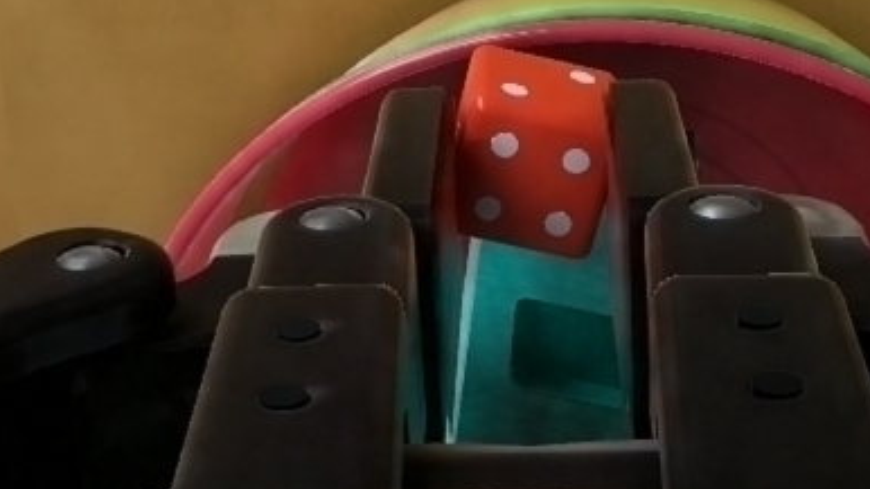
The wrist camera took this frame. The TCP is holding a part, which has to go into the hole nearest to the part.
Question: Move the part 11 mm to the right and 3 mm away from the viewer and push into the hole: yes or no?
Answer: No. Tilt the part's rear end 3° toward the viewer, pivoting on its leading end. Roll it 3° clockwise, as seen from its rear end. Then make that move, and guide it straight in.
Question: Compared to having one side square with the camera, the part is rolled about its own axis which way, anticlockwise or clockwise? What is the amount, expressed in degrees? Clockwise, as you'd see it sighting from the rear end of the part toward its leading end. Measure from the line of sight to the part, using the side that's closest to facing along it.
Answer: 7° anticlockwise
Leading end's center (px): [512, 216]
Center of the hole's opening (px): [591, 355]
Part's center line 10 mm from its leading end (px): [536, 130]
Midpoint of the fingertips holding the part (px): [531, 180]
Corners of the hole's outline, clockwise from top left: [516, 295], [669, 328], [673, 420], [508, 384]
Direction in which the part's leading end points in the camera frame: [-0.20, 0.91, 0.37]
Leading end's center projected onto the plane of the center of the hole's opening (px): [482, 343]
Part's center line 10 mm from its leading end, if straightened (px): [532, 131]
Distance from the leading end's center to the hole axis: 12 mm
